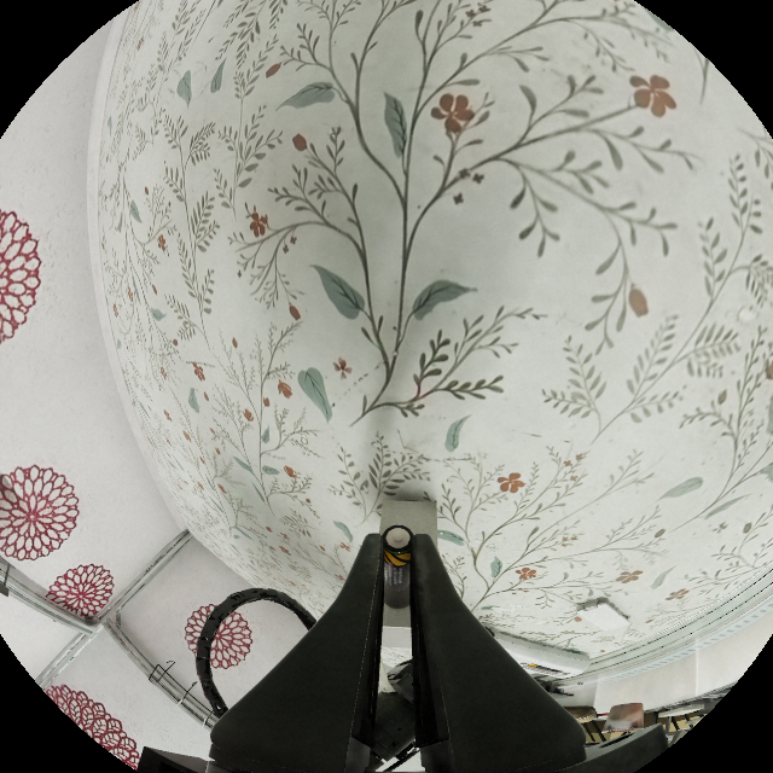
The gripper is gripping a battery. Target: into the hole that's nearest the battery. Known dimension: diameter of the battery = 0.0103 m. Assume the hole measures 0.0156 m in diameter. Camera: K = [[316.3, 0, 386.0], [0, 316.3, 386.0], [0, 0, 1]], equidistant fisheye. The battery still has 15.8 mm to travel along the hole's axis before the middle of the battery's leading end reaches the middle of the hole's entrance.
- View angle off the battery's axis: 19°
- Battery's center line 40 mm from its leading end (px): [398, 542]
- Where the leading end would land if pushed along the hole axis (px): [397, 593]
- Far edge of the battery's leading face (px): [398, 569]
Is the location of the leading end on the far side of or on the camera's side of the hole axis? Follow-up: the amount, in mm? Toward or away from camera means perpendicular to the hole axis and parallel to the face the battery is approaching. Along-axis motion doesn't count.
Far side, 0.1 mm
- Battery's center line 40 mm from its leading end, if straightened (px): [399, 530]
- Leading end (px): [397, 580]
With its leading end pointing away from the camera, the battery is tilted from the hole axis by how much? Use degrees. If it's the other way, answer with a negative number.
6
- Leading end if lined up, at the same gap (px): [398, 580]
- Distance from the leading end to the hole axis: 0.4 mm
